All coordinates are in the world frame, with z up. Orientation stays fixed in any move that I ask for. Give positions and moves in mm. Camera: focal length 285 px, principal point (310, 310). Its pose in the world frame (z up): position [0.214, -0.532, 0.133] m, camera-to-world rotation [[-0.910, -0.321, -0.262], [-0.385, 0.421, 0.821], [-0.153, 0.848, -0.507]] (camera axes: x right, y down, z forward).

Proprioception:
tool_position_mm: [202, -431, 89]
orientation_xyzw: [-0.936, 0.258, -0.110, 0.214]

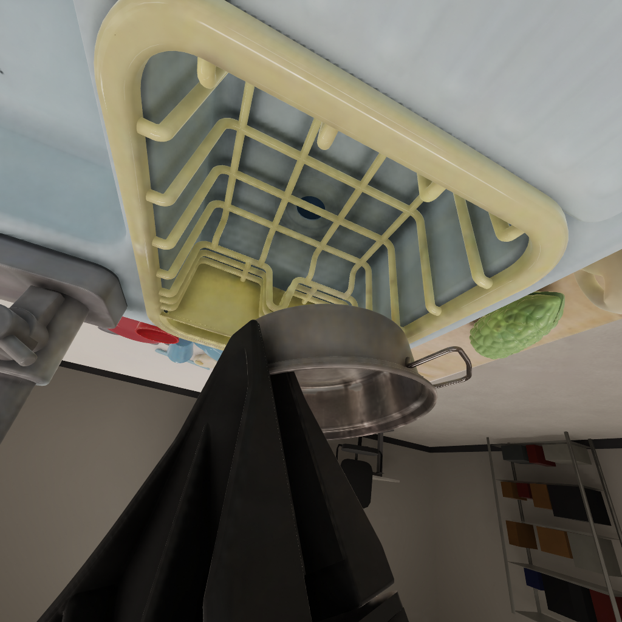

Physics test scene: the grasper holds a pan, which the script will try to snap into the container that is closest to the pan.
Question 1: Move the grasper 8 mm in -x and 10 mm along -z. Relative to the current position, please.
[-8, 0, -10]
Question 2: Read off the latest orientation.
[-0.936, 0.258, -0.110, 0.214]
